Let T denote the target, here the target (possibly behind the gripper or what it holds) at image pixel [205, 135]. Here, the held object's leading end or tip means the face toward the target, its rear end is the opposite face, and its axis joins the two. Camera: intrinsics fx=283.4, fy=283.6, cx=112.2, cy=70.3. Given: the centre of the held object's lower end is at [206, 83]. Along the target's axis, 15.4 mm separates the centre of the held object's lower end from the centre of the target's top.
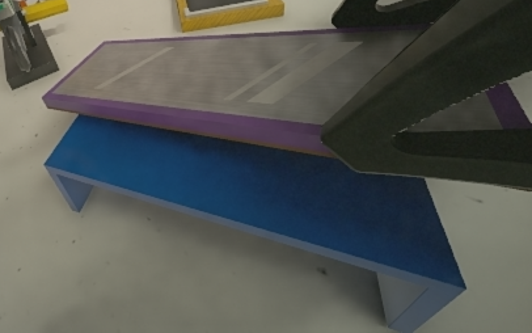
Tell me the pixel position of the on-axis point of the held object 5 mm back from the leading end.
[204, 75]
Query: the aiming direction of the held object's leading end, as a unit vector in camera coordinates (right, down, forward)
[0.34, 0.83, 0.45]
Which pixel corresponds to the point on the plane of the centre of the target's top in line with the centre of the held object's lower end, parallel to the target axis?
[207, 105]
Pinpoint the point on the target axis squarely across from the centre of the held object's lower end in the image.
[203, 112]
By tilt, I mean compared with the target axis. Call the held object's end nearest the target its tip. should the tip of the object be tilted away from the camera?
yes
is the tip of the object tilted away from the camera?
no
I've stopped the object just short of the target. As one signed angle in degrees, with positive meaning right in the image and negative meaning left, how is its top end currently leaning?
-7°
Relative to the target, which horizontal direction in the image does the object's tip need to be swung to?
Left
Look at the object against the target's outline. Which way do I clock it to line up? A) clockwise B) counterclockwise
B
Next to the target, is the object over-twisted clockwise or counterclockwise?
clockwise
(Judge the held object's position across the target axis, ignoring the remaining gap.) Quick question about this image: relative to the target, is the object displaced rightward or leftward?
It's displaced rightward.
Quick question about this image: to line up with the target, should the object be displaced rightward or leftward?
It should be displaced leftward.
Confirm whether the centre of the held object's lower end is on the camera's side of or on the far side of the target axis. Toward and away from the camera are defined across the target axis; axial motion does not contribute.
Far side
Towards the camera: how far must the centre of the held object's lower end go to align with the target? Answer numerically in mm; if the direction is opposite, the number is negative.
20.6
